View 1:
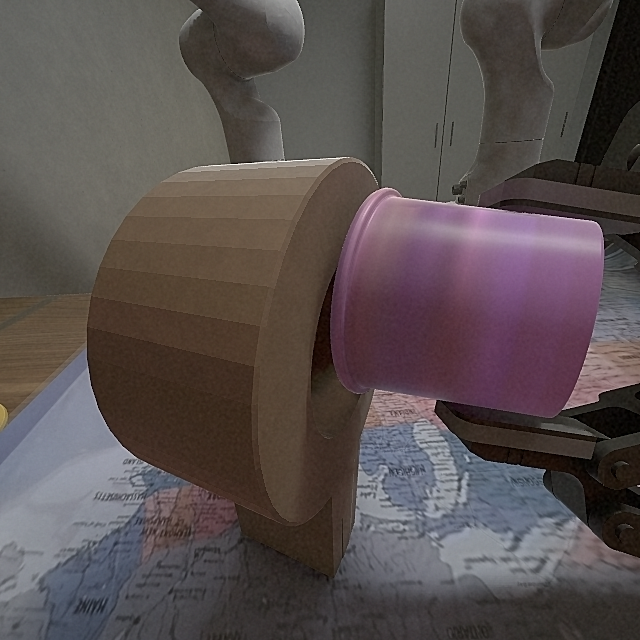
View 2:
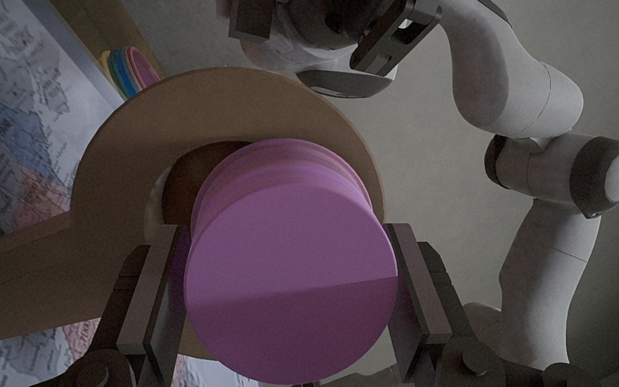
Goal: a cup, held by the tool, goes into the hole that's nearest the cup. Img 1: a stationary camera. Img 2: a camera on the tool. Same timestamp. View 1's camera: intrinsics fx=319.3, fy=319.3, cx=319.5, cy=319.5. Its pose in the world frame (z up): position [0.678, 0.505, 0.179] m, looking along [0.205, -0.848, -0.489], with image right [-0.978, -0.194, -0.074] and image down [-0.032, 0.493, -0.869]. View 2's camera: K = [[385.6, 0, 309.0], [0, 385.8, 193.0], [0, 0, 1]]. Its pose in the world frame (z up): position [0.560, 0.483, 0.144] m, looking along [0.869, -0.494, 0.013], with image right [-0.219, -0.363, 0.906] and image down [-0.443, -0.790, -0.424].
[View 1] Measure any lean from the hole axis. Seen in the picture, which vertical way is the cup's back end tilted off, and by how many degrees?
Down, 2°

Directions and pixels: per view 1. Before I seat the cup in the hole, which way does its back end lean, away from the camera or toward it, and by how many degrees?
Toward the camera, by 4 degrees.

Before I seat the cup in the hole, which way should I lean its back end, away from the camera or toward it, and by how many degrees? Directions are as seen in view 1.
Away from the camera, by 4 degrees.

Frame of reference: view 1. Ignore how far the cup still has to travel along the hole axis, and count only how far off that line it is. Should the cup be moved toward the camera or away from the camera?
away from the camera

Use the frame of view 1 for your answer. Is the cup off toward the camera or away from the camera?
toward the camera
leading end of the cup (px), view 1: x=374, y=294
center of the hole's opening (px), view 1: x=352, y=341
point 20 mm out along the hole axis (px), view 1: x=407, y=351
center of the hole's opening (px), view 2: x=236, y=229
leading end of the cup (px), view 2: x=284, y=229
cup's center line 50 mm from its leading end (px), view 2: x=292, y=282
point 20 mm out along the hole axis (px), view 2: x=234, y=249
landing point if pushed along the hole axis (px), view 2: x=283, y=223
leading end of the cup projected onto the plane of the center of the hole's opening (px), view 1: x=356, y=292

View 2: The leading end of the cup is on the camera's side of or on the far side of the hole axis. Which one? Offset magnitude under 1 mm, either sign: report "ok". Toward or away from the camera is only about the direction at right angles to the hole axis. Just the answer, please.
camera's side

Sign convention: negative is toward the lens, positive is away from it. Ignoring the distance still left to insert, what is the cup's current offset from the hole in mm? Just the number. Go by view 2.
-1.7
